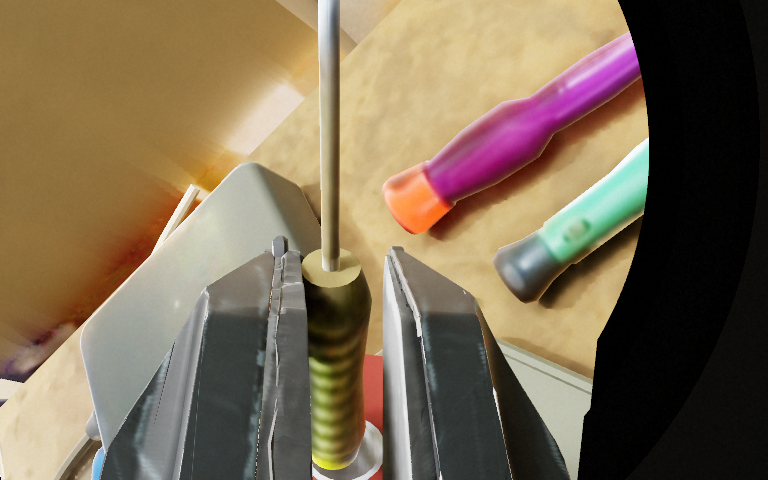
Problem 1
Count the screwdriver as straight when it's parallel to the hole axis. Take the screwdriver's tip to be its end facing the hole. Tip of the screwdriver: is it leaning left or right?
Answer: Left.

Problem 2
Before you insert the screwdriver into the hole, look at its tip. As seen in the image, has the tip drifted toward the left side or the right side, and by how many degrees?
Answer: The left side, 2 degrees

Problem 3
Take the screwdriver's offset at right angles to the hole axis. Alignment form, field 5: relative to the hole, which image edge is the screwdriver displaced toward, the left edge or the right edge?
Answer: Left edge

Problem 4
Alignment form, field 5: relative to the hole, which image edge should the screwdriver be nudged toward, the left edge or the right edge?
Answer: Right edge
